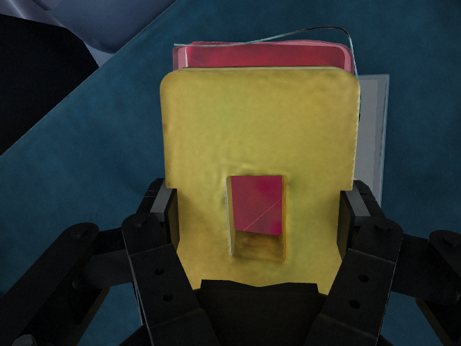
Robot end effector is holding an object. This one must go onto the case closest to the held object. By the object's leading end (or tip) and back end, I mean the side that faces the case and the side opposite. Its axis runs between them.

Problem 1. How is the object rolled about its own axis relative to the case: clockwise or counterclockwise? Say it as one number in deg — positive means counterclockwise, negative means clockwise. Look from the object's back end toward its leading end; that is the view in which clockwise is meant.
0
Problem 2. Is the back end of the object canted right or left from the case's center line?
right
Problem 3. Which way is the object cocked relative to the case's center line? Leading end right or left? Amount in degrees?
7 degrees left
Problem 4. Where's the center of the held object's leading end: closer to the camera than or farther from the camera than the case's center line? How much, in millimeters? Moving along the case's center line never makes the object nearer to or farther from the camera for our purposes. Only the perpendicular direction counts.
5.2 mm farther
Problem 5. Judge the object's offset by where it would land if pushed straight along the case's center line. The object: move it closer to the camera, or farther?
Closer
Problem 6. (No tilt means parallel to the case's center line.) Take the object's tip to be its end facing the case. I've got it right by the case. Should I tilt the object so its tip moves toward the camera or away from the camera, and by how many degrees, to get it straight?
Tip away from the camera, 3°
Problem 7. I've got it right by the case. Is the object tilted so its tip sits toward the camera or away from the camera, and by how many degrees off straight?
Tip toward the camera, 3°
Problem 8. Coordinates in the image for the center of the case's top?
[258, 175]
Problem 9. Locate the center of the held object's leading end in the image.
[256, 193]
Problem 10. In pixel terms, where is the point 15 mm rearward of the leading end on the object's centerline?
[256, 207]
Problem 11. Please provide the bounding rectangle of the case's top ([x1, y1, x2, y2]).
[170, 36, 357, 303]
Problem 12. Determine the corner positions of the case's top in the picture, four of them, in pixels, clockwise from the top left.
[170, 42], [357, 36], [342, 303], [179, 287]
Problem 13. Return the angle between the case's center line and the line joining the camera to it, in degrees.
16
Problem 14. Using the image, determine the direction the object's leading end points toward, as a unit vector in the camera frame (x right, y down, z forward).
[0.08, -0.27, 0.96]
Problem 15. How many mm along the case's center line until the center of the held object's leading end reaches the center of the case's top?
10.6 mm
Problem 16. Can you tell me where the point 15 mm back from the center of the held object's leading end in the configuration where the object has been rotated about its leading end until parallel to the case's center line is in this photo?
[253, 204]
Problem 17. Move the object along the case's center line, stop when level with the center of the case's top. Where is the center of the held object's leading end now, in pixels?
[258, 186]
